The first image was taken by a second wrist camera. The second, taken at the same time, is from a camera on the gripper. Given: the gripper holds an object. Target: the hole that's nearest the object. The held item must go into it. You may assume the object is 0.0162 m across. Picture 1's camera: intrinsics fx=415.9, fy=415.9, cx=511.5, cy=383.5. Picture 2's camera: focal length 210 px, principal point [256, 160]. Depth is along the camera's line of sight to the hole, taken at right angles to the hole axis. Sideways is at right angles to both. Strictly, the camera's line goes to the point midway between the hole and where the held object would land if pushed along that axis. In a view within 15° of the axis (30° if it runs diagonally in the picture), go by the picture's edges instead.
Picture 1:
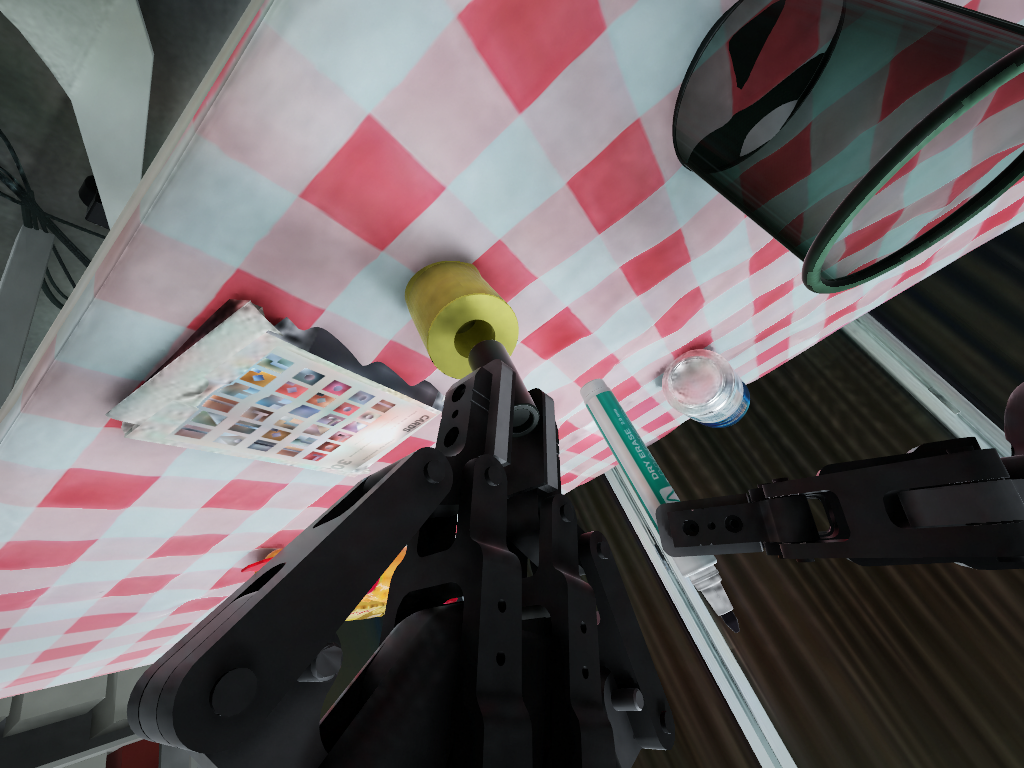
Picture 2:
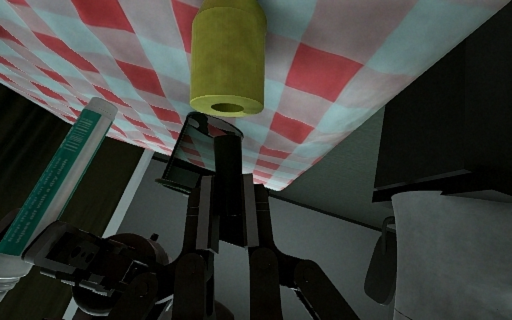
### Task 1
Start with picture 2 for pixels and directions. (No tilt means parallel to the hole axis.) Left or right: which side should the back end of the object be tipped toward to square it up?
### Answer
Left
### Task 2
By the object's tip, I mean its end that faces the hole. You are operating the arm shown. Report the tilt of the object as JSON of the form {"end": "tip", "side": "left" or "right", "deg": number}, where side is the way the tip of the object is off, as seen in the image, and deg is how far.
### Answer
{"end": "tip", "side": "left", "deg": 4}
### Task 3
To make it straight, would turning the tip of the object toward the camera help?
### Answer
Yes
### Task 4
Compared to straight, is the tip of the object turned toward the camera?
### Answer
No
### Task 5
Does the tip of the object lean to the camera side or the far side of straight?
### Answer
It leans to the far side, by 4°.
